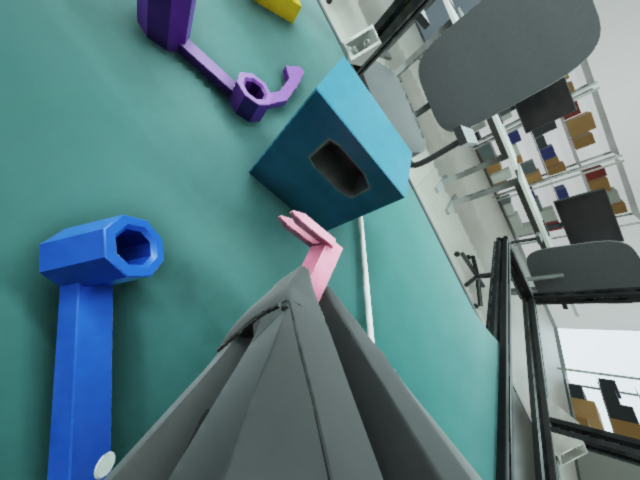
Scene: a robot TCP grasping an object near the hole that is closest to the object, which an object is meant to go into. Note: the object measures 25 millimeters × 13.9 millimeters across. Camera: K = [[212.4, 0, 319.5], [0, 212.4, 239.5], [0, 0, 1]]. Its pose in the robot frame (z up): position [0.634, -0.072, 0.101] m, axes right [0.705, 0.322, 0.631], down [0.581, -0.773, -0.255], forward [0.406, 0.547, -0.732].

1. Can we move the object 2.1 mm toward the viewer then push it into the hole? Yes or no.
No. Swing the object's rear end 3.2 degrees to the right and 11.2 degrees toward the viewer, pivoting on its leading end. Then make that move, and slide it straight in.
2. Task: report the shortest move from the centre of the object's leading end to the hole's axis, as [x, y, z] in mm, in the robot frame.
[-0.6, 0.0, 2.1]
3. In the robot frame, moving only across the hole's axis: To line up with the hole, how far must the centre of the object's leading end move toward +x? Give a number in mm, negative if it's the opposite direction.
-0.6
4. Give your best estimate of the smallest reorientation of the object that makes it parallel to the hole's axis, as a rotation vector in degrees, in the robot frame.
[-11, 0, -2]
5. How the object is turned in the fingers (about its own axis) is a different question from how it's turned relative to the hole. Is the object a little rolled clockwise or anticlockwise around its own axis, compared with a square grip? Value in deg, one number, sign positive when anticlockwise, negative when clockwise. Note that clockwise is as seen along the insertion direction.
-1.9
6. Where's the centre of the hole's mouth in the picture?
(340, 172)
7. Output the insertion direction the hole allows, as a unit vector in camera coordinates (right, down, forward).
[0.32, -0.77, 0.55]
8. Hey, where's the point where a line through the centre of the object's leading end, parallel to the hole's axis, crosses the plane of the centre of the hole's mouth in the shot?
(338, 175)
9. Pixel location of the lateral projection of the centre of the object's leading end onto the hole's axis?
(315, 228)
